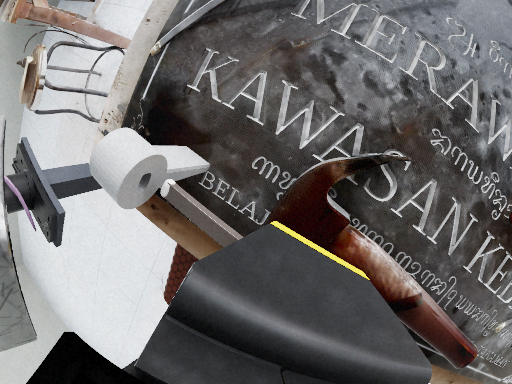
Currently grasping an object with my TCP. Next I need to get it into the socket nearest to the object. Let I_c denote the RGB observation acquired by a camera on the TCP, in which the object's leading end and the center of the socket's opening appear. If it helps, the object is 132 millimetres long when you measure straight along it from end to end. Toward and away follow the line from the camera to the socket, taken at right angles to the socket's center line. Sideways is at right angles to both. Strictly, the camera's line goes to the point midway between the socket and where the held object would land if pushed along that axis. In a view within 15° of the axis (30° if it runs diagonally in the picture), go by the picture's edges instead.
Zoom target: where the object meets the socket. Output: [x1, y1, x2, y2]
[130, 130, 240, 240]
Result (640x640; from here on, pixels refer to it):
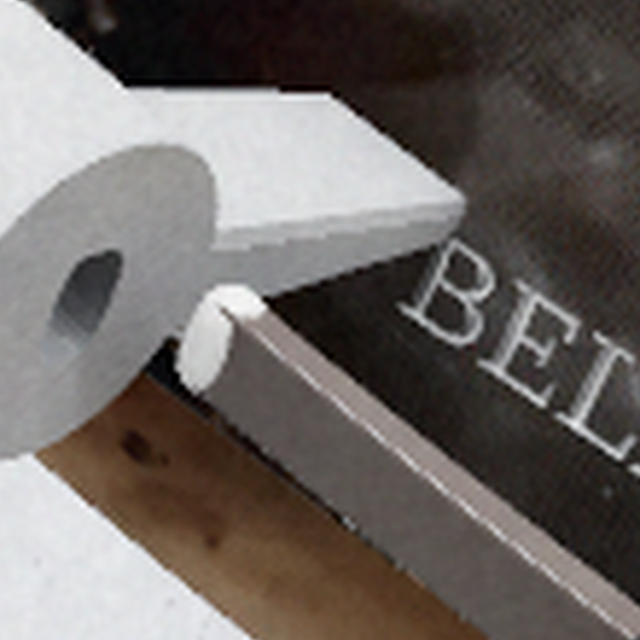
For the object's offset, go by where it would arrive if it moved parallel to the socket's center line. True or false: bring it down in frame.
True
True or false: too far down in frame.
False
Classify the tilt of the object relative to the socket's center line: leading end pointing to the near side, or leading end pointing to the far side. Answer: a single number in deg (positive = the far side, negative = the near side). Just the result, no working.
2.0
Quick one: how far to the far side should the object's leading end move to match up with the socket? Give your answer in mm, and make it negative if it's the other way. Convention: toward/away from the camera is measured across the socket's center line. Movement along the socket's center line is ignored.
-2.2
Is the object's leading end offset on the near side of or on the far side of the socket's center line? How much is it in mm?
2.2 mm to the far side
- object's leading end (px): (202, 325)
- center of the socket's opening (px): (81, 308)
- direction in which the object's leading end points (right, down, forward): [-0.80, -0.58, 0.16]
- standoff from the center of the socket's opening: 8.5 mm
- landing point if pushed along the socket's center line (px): (134, 265)
